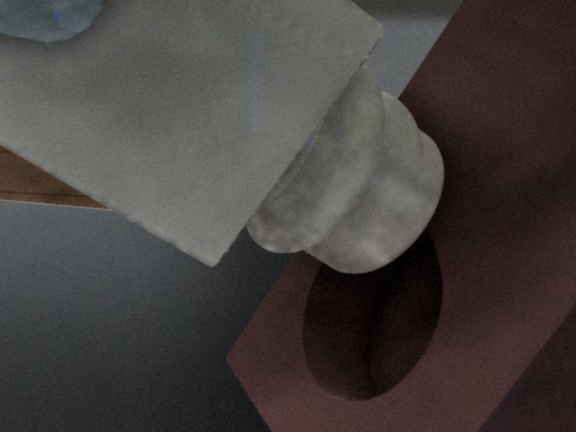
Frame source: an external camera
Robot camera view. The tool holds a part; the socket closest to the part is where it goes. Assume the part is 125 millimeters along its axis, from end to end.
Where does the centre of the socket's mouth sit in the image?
(371, 302)
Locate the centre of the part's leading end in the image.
(380, 202)
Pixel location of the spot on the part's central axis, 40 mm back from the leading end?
(146, 44)
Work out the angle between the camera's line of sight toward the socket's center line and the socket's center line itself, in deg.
50 deg
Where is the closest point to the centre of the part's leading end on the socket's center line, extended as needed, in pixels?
(349, 292)
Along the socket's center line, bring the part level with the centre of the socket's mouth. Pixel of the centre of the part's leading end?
(402, 213)
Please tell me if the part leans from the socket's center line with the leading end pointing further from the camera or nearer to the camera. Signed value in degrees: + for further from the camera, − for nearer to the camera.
1
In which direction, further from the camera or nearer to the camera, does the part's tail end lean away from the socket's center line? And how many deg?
nearer, 1 deg
